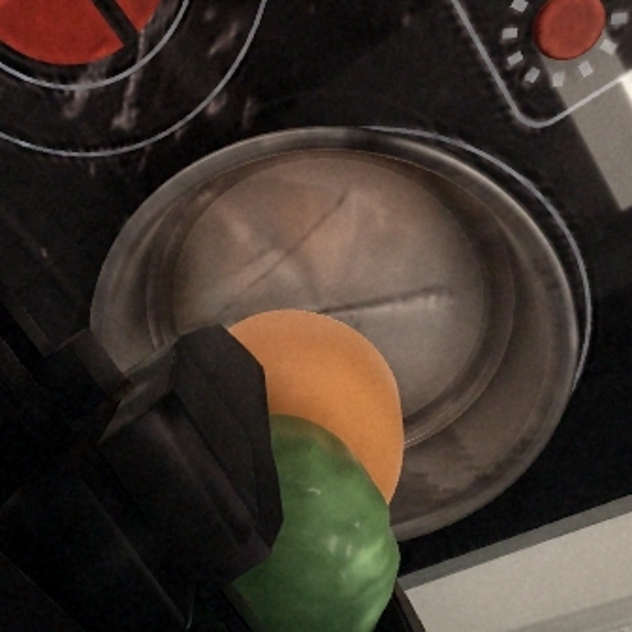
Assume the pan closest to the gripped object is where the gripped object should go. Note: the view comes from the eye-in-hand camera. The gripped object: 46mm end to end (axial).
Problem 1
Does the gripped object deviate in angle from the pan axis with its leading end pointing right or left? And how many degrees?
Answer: 3° right
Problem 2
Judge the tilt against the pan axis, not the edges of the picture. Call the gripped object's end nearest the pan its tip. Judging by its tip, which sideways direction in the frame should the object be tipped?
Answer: Left
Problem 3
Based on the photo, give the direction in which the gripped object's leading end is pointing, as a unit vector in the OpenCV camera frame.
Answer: [0.20, -0.29, 0.94]
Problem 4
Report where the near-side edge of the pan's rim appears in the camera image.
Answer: (338, 148)
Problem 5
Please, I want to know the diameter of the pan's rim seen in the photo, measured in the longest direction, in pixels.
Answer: 450
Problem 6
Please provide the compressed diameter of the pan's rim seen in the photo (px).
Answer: 386
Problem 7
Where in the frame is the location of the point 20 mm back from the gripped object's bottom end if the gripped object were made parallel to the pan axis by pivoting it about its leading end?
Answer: (287, 480)
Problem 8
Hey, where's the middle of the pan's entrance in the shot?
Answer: (322, 373)
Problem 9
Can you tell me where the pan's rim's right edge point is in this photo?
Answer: (558, 391)
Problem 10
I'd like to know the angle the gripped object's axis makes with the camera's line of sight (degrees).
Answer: 28
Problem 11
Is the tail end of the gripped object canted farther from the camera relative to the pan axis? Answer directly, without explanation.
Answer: No
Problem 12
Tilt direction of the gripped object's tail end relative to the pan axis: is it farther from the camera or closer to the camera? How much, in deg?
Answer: 7° closer
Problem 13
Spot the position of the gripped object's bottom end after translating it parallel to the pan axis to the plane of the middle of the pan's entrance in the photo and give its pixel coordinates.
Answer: (297, 369)
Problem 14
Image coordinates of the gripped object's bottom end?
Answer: (294, 404)
